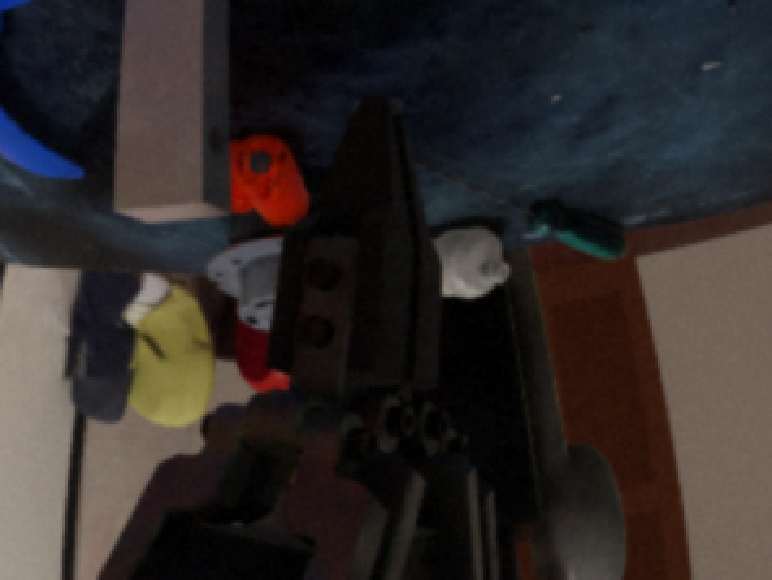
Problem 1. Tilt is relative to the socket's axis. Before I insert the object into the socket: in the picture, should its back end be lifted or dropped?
Dropped

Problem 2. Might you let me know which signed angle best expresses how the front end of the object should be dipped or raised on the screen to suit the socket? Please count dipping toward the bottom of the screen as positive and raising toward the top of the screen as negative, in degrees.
-5.2°

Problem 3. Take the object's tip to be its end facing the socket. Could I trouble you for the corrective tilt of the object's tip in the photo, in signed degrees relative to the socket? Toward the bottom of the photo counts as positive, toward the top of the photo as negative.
-5.2°
